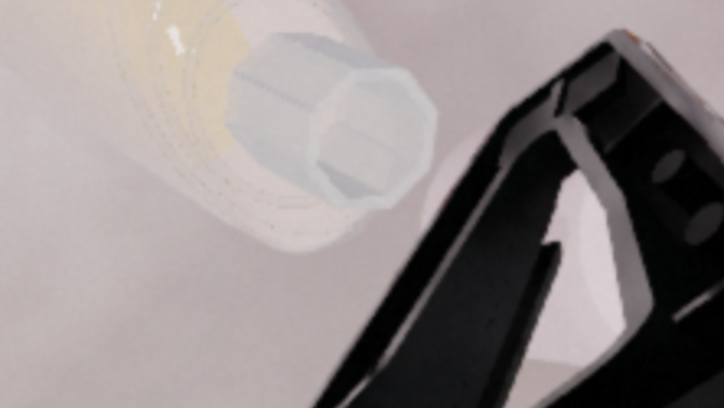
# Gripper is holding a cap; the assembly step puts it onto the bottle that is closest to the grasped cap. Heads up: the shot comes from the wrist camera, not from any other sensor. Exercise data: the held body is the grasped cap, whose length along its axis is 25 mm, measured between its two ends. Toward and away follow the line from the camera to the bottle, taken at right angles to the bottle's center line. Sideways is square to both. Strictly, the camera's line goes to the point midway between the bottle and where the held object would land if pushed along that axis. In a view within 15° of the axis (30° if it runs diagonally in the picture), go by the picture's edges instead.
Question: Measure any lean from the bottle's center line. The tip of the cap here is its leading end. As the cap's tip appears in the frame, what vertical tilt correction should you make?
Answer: Tip tilted up

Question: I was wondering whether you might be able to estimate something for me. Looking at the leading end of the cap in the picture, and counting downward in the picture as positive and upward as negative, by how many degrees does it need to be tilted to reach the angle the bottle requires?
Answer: -14°

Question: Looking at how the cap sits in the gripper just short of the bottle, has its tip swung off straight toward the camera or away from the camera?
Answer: Its tip has swung 10° away from the camera.

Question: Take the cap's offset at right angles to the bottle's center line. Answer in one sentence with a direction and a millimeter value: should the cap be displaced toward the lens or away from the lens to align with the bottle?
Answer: It should be displaced 5 mm away from the lens.
